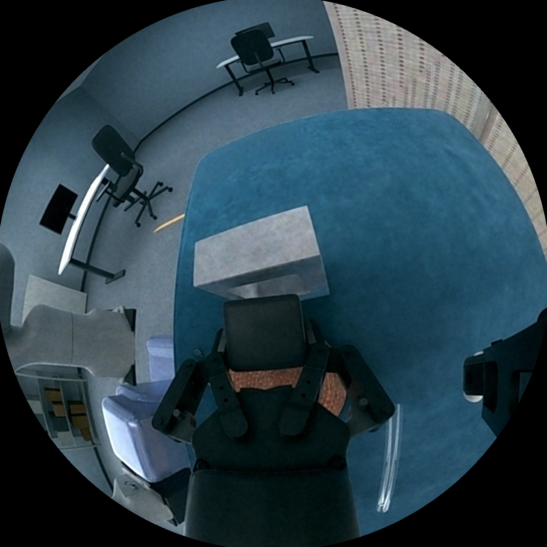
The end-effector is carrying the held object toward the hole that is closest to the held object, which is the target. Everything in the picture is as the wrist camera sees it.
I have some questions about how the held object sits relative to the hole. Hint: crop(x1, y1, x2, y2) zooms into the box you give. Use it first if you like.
crop(140, 200, 340, 400)
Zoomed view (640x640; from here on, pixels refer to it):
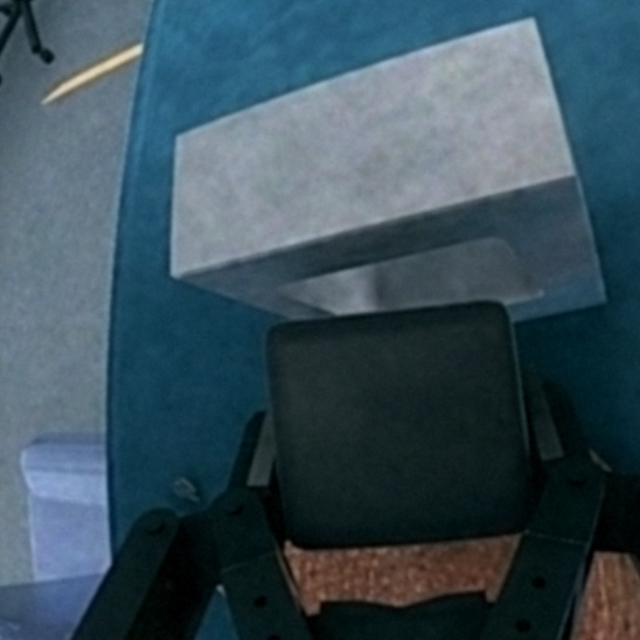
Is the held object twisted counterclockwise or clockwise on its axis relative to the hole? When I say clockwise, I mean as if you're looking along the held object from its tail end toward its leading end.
clockwise
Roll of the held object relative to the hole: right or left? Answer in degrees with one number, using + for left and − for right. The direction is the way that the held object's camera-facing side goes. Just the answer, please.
-15.6
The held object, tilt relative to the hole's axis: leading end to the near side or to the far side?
near side
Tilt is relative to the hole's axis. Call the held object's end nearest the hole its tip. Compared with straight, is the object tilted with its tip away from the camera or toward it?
It's tilted with its tip toward the camera.
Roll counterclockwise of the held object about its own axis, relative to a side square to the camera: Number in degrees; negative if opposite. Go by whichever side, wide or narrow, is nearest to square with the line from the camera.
4.9
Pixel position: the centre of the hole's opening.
(424, 293)
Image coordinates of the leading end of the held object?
(394, 320)
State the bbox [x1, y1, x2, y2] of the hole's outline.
[265, 234, 546, 330]
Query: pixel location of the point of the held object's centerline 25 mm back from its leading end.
(406, 410)
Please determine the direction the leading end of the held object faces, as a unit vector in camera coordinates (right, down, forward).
[-0.13, -0.96, 0.25]
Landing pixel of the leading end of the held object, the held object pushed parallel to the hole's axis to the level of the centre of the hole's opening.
(391, 297)
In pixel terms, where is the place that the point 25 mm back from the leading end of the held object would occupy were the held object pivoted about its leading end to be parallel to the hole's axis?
(404, 410)
